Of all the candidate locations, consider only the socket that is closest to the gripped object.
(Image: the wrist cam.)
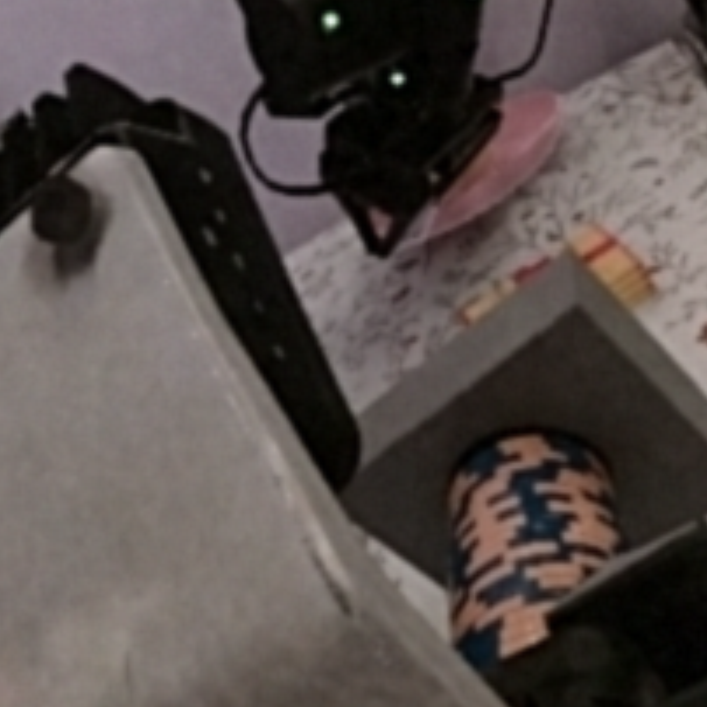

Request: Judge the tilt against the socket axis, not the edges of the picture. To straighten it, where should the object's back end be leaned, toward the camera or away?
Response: It should be leaned away from the camera.

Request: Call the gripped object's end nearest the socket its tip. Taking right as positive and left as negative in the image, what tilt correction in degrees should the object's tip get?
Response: 4.3°

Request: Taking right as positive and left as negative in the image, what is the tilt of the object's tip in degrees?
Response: -4.3°
